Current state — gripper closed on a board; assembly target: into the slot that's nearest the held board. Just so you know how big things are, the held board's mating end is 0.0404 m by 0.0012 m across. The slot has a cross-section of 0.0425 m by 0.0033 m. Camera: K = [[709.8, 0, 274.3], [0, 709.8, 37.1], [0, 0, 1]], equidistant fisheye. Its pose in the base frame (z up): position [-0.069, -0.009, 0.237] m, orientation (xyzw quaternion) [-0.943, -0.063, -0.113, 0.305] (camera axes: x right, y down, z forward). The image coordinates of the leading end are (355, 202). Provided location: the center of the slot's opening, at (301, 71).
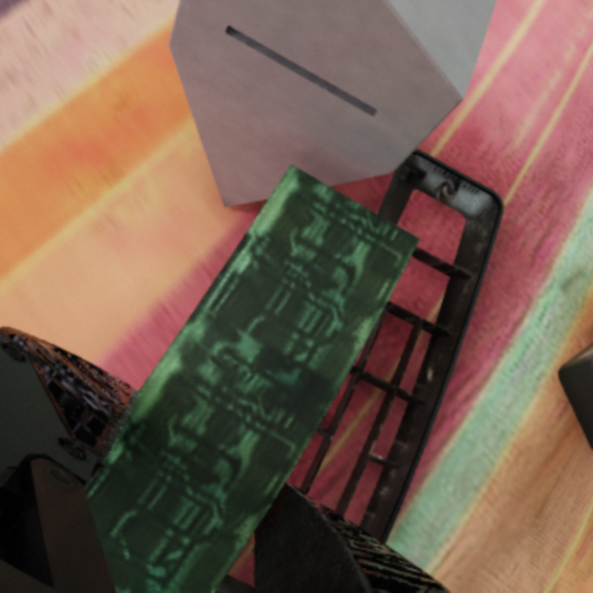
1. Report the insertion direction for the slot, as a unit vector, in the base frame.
[0.39, 0.92, 0.00]
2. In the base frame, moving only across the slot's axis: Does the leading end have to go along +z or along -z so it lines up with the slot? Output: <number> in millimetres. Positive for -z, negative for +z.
-26.0
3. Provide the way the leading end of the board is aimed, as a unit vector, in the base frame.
[0.45, 0.89, 0.06]
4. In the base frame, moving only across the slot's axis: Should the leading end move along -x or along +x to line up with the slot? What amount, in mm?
-x, 27.4 mm
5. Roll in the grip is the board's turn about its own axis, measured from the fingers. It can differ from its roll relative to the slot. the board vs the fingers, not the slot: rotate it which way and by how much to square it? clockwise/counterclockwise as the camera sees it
clockwise, 9.1°
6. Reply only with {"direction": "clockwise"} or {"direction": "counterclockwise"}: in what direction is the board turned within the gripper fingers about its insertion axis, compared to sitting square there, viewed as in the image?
{"direction": "counterclockwise"}
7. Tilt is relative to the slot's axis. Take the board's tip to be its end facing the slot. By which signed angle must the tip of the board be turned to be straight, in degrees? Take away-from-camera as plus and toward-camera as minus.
+3.2°
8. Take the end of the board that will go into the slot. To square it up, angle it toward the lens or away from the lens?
Away from the lens
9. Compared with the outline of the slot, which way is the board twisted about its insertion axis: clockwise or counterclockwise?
It's twisted counterclockwise.
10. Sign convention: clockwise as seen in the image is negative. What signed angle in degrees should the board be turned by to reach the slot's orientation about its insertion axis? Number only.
-5.6
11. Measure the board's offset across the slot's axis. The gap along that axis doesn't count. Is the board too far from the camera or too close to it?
Too far from the camera, by 28.4 mm.
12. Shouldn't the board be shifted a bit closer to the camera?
Yes
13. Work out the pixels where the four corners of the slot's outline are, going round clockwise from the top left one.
(227, 24), (378, 110), (373, 117), (225, 32)
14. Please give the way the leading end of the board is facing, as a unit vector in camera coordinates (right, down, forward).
[0.50, -0.67, 0.56]
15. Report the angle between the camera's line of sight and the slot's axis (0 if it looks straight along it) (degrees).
53.5 degrees
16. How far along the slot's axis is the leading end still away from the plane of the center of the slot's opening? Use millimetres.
10.0 mm
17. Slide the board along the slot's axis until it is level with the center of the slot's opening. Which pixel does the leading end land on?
(368, 173)
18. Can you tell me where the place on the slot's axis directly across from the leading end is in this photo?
(284, 101)
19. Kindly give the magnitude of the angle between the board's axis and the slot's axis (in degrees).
5.4 degrees
